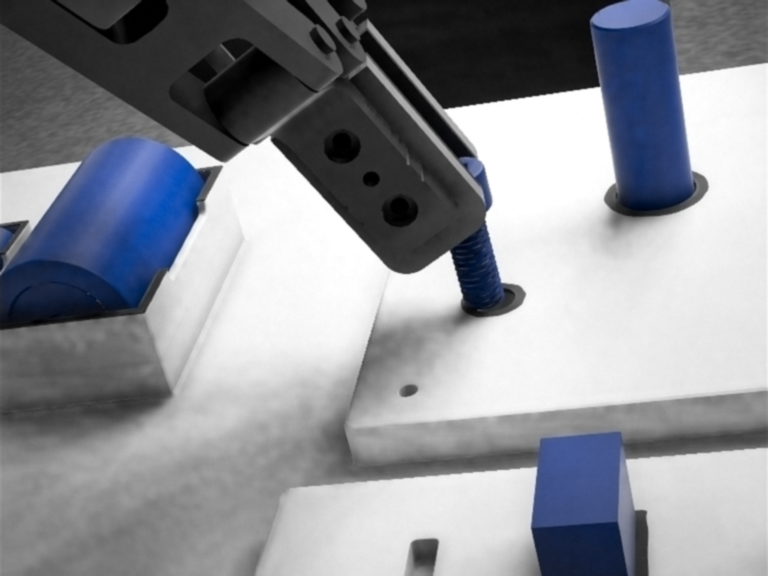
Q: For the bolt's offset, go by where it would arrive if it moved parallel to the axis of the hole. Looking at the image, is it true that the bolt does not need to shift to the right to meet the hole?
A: No

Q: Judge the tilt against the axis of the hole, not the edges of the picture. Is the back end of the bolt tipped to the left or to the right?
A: left

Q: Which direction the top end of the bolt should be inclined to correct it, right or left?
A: It should be inclined to the right.
